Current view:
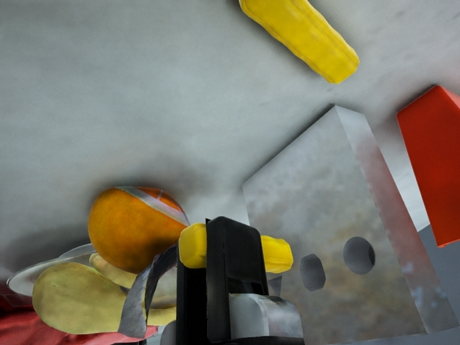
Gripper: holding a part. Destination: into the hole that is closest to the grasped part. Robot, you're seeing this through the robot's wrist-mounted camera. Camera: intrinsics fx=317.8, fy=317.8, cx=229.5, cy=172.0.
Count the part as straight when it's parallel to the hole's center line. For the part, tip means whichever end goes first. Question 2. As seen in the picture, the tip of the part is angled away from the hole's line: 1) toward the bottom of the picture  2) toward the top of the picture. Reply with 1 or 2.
1
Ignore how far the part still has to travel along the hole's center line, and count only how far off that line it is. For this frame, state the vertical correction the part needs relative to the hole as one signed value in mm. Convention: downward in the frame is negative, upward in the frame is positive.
-7.4 mm
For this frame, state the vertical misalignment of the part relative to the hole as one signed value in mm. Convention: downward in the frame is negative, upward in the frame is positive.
+7.4 mm
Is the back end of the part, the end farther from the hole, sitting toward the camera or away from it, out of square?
Toward the camera
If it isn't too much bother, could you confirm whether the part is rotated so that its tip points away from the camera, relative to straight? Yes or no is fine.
Yes
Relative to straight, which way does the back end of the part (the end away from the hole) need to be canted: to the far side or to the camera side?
Far side
